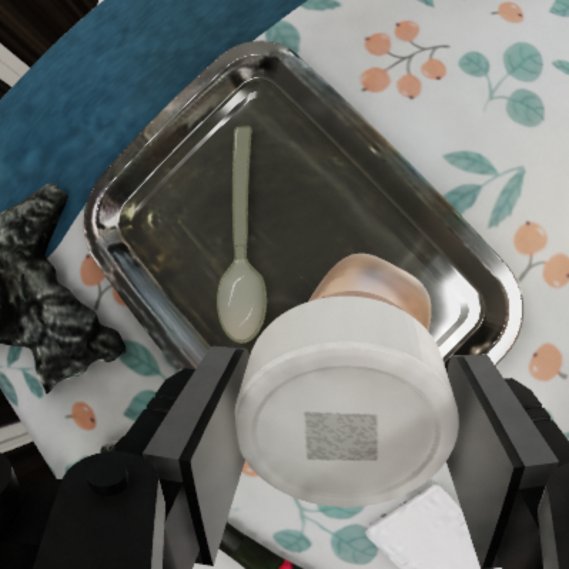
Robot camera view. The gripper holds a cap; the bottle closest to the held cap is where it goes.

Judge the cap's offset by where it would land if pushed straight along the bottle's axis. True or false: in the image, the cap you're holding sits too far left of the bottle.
True
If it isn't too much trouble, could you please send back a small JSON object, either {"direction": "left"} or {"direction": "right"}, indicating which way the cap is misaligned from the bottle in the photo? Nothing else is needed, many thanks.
{"direction": "left"}
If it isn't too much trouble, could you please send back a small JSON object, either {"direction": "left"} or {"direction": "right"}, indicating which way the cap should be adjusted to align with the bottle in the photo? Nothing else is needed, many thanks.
{"direction": "right"}
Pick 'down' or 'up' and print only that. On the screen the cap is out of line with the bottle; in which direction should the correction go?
up
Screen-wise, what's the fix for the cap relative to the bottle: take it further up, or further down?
Take it further up on the screen.
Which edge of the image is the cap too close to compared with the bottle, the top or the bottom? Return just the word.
bottom
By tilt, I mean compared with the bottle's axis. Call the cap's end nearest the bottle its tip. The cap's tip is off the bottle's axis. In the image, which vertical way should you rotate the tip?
Down
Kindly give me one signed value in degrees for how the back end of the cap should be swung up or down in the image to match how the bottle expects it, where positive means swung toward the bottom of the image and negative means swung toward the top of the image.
-27°
